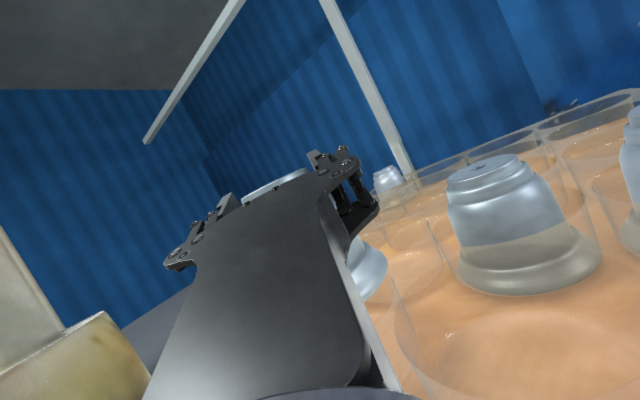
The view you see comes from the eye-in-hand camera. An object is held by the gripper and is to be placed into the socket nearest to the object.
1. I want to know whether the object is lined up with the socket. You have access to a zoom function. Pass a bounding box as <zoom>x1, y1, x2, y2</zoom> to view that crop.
<zoom>190, 70, 520, 400</zoom>
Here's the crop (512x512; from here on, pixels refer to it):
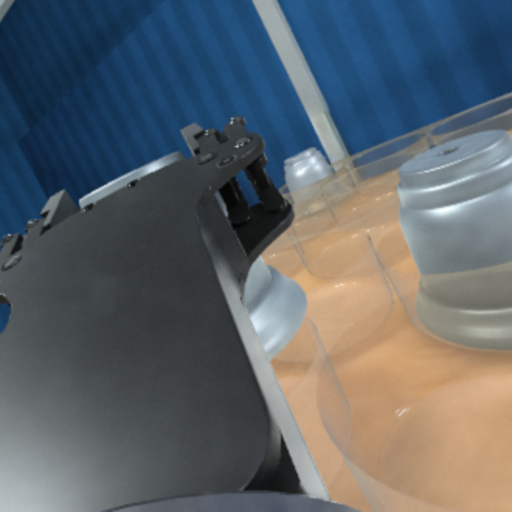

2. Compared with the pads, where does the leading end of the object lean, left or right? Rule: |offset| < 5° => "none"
none

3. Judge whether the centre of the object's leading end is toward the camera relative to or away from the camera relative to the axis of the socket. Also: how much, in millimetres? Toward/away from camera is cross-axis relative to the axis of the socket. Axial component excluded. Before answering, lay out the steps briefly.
Leading end at (213, 337), socket at (217, 366)
Gap along the axis ≈ 16.7 mm
Pushed straight in, it lands at (229, 368)
Its miss has a component of 7.6 px toward the camera
Scale that way ≈ 1.01 px/mm
Offset = 7.6 / 1.01 = 7.5 mm
Answer: toward, 7.5 mm

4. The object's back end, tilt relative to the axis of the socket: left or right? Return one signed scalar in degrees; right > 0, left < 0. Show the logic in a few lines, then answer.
Leading end at (213, 337)
50 mm back along its center line: (163, 240)
If it were straight, that would be at (163, 240)
The difference has a component of 0.3 px right
At about 2.26 px/mm, that's 0.3 / 2.26 = 0.1 mm
Its back end leans asin(0.1 / 50) = 0° that way
Answer: 0
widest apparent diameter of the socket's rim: 223 px
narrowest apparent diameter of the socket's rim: 106 px
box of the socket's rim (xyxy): [121, 308, 317, 456]
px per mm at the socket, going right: 2.1
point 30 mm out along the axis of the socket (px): (188, 312)
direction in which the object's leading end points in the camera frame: [0.45, 0.89, 0.09]
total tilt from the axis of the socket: 0°
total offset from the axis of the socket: 8.9 mm
